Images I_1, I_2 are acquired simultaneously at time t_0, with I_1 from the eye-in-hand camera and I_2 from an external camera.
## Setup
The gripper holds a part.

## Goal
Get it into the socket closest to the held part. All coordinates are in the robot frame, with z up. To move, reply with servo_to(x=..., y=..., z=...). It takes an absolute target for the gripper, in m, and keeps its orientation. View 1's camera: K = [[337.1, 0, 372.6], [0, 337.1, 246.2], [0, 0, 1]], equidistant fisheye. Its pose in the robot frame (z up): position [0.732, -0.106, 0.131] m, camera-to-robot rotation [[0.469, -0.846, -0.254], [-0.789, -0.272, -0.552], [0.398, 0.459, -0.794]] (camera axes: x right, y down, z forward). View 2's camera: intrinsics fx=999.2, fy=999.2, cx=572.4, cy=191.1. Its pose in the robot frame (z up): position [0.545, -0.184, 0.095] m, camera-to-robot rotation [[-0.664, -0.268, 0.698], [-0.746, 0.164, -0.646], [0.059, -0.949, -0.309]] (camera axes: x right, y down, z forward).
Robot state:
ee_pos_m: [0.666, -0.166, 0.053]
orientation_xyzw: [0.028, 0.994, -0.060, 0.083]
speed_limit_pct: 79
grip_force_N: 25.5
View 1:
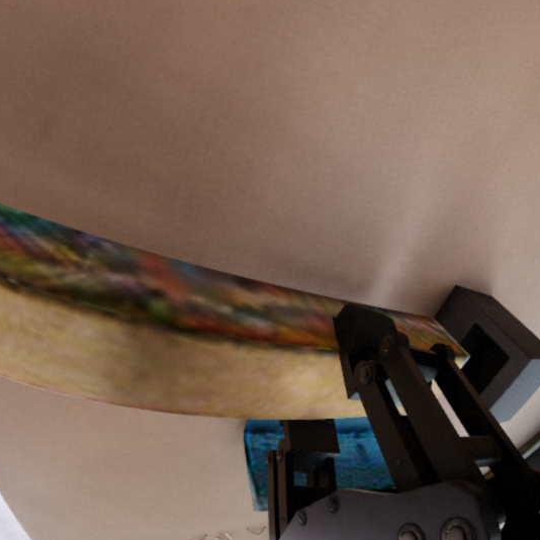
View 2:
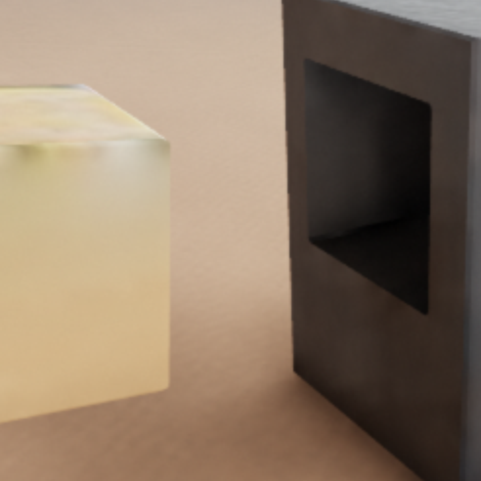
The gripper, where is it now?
[0.666, -0.166, 0.053]

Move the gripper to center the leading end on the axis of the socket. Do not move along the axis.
servo_to(x=0.667, y=-0.166, z=0.053)

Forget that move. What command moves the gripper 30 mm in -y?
servo_to(x=0.666, y=-0.196, z=0.053)
